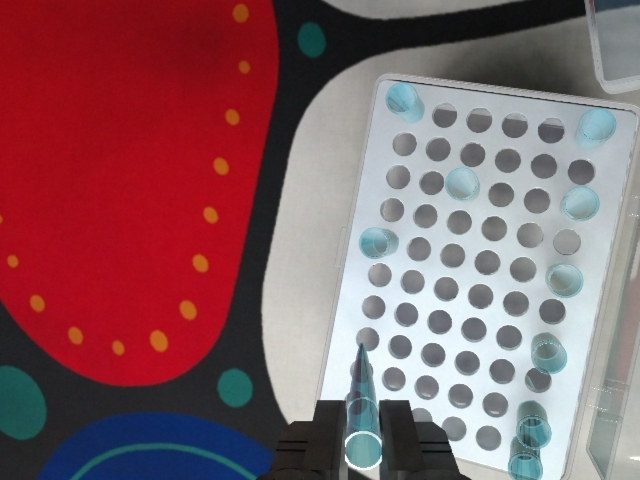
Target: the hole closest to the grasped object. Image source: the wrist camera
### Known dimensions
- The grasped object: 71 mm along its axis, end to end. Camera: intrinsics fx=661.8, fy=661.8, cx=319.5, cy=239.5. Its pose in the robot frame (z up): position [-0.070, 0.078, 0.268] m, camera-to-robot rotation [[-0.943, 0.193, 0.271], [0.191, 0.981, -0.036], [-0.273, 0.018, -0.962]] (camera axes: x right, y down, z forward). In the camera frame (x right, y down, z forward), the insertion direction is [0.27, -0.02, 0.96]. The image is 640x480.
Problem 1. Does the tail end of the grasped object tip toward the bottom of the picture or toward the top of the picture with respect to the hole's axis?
down

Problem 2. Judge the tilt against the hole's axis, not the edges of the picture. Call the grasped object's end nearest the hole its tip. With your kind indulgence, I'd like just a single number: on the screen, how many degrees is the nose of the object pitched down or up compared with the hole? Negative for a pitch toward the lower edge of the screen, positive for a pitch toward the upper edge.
+8°

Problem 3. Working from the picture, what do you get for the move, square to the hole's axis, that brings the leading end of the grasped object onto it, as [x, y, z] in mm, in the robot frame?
[-2.0, -1.4, 0.0]

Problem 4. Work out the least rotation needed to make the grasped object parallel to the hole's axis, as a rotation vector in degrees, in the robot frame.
[11, 11, 0]

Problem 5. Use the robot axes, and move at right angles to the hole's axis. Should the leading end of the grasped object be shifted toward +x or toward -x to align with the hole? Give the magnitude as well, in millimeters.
2.0 mm -x

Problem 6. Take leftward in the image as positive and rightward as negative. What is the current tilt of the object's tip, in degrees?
12°

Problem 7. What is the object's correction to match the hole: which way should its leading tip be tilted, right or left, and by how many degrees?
Right, 12 degrees

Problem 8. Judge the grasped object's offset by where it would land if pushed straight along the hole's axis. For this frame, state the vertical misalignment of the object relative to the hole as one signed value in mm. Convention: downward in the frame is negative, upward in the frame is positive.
-1.7 mm

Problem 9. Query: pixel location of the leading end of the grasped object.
(361, 344)

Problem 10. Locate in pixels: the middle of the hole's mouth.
(367, 339)

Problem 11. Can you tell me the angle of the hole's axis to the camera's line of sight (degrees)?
15

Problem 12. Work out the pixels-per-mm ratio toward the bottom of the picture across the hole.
3.1

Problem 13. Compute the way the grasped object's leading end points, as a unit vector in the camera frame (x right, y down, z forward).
[0.06, -0.16, 0.99]

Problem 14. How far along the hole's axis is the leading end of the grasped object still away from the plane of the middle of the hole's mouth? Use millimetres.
0.9 mm

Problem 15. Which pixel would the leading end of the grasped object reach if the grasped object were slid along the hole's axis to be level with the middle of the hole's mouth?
(362, 344)
